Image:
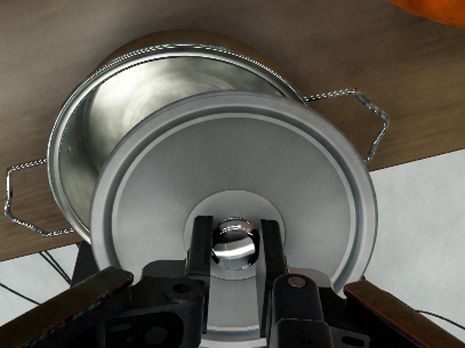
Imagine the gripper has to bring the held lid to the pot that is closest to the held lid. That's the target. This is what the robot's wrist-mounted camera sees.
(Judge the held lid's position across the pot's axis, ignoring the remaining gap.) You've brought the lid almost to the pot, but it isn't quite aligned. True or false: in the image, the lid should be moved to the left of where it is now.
True

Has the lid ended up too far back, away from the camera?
Yes

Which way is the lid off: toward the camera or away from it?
Away from the camera, 7.9 mm.

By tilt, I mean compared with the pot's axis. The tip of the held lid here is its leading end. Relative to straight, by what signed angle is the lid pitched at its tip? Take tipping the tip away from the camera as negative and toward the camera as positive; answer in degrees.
-13°
